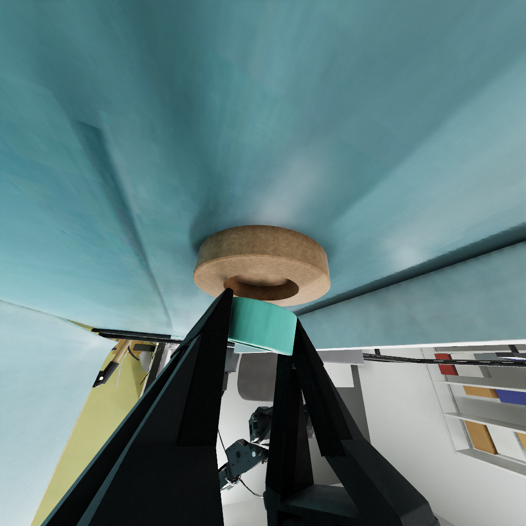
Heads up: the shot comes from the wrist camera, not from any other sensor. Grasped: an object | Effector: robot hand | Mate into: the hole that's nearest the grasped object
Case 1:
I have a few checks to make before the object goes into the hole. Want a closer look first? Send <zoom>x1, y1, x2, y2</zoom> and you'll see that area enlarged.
<zoom>200, 270, 330, 400</zoom>
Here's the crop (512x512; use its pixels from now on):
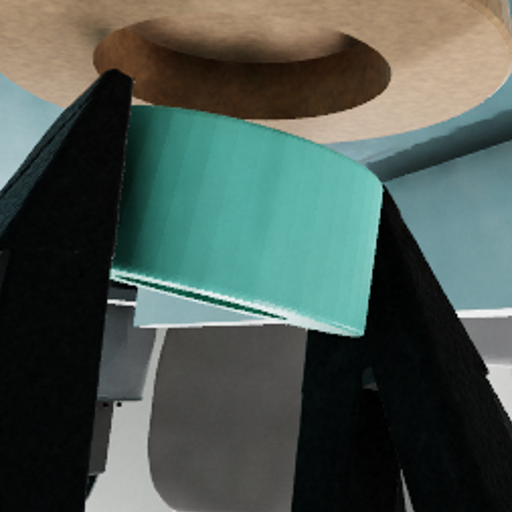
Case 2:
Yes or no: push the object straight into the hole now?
No. Tilt the object's rear end 10° to the right, pivoting on its leading end. Shift the object 2.6 mm further from the camera. Then guide it straight in.
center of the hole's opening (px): (241, 76)
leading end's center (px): (234, 157)
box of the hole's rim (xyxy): [93, 12, 391, 120]
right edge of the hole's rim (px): (388, 85)
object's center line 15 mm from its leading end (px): (209, 266)
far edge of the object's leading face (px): (233, 185)
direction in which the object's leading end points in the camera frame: [0.22, -0.86, 0.45]
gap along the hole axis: 13.4 mm
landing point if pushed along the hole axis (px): (239, 70)
